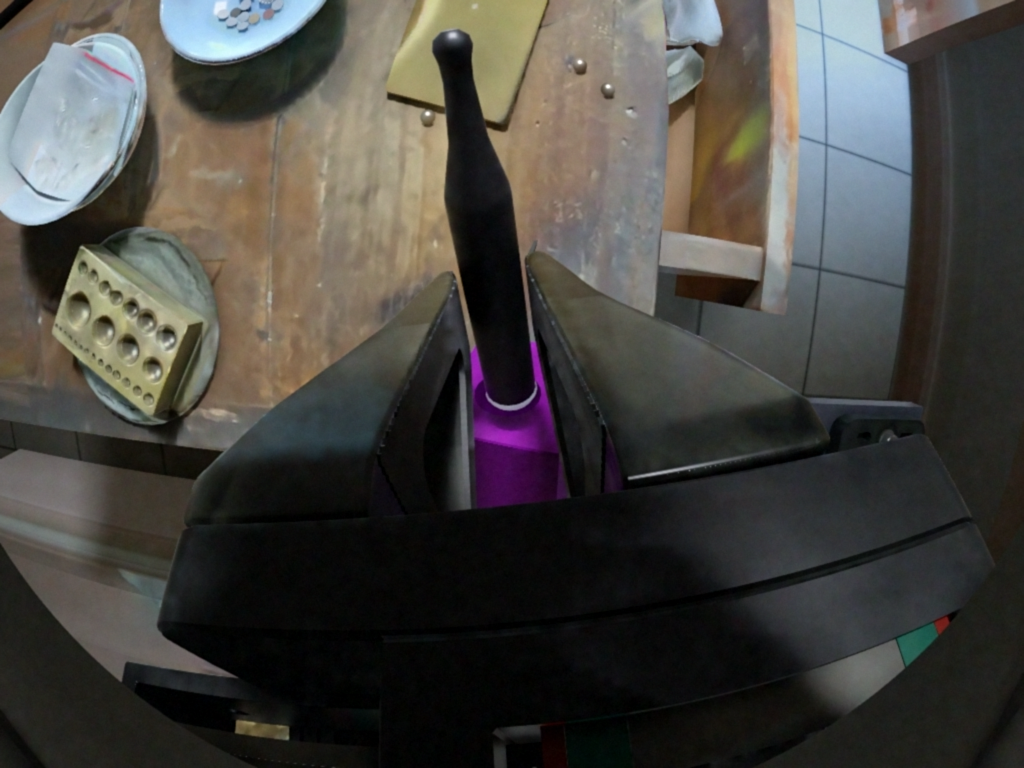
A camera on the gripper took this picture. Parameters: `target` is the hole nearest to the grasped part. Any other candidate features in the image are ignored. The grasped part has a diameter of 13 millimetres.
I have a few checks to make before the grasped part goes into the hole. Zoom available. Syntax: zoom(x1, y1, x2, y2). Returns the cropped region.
zoom(260, 230, 630, 600)
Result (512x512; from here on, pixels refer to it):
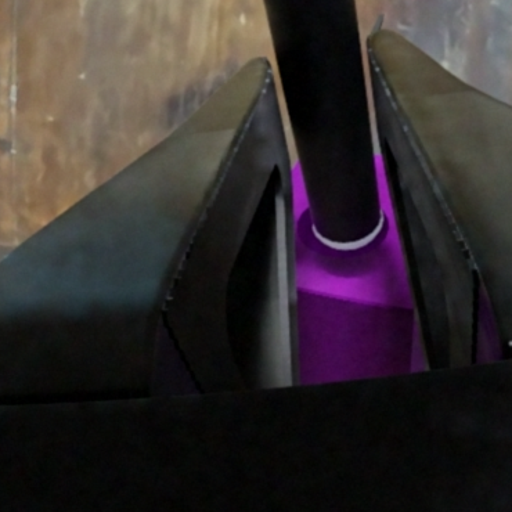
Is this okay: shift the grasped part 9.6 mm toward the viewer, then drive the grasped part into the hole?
No. That move goes the wrong way. Swing the grasped part's tail end 5° to the right and 7° away from the viewer, pivoting on its leading end. Shift the grasped part 9.6 mm away from the viewer. Then push it straight in.
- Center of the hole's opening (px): (342, 225)
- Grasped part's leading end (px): (349, 228)
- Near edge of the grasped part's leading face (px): (350, 254)
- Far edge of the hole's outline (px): (341, 195)
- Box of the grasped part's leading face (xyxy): [317, 204, 381, 254]
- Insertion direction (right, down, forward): [0.02, 0.75, 0.66]
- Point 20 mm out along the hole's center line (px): (339, 145)
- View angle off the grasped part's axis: 41°
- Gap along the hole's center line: 7.7 mm
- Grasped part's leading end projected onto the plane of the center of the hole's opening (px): (349, 258)
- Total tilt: 9°
